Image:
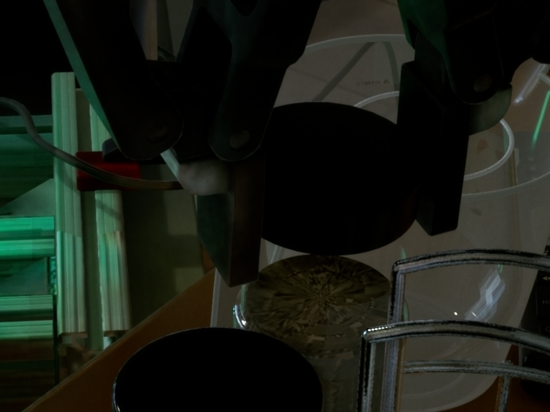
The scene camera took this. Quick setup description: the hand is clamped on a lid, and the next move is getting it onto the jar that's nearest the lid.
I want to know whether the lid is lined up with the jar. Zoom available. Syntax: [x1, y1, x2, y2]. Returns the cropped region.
[110, 82, 440, 412]
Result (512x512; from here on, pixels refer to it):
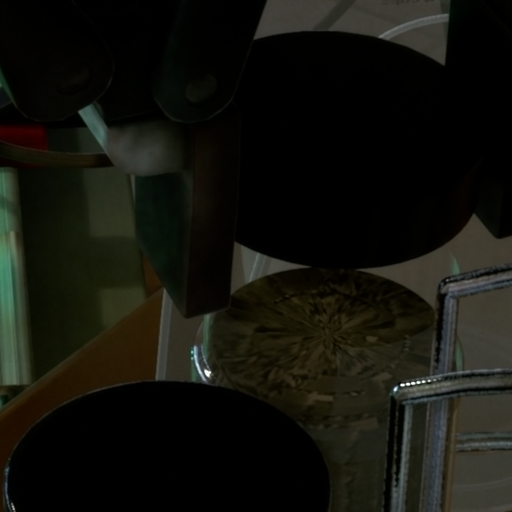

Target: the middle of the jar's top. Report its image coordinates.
(328, 334)

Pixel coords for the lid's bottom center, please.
(329, 177)

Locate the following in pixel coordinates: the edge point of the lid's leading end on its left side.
(180, 163)

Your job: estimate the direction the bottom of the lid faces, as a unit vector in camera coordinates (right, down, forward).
[-0.08, 0.80, 0.60]

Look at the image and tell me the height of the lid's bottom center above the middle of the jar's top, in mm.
28 mm

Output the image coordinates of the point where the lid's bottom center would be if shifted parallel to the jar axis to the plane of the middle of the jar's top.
(321, 327)

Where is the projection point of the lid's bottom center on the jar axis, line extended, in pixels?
(337, 183)

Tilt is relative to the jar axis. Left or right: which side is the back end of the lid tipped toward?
Right

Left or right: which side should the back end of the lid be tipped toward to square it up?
Left

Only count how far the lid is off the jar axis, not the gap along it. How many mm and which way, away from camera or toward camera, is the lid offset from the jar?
2 mm away from the camera.

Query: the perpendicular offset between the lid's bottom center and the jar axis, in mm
2 mm
